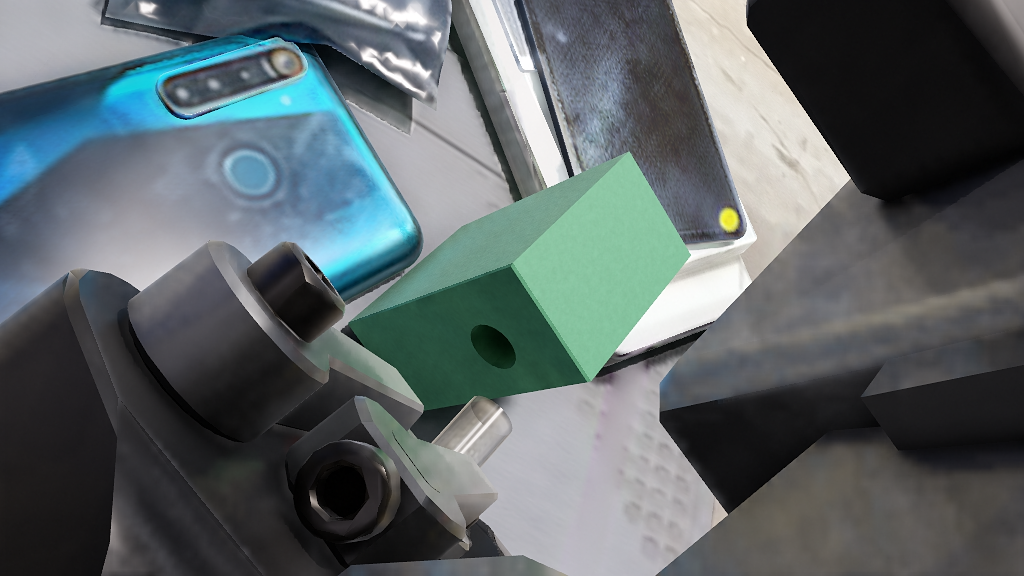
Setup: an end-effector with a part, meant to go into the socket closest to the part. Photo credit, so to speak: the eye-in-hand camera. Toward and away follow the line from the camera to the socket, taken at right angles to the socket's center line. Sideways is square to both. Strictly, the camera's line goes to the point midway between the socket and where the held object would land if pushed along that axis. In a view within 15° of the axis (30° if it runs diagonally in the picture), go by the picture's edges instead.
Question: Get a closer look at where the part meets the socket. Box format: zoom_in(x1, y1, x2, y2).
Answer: zoom_in(430, 240, 660, 470)
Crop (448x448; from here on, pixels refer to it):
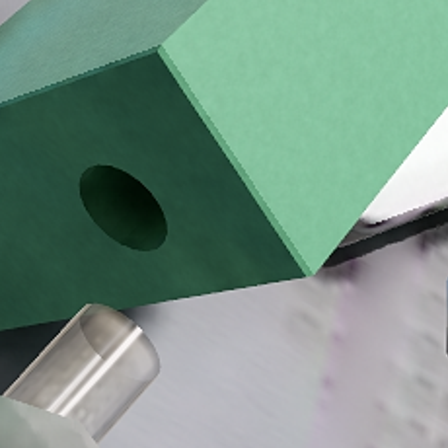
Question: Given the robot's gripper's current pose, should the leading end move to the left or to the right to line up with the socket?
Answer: left
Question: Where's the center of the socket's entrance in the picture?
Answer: (122, 208)
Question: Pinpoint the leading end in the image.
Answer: (119, 342)
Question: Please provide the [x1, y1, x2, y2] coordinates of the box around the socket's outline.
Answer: [79, 164, 167, 251]
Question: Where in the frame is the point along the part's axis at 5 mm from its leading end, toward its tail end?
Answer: (91, 374)
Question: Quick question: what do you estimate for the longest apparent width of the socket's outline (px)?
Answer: 107
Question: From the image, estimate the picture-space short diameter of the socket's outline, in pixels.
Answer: 61
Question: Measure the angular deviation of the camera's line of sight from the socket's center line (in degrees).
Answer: 55
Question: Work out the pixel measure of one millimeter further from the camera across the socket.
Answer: 5.1
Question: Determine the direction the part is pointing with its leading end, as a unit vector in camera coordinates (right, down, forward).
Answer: [0.58, -0.57, 0.58]
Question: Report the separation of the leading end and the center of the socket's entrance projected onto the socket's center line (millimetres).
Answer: 13.4
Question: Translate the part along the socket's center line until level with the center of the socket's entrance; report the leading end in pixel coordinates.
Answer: (187, 264)
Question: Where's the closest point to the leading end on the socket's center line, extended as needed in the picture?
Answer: (51, 283)
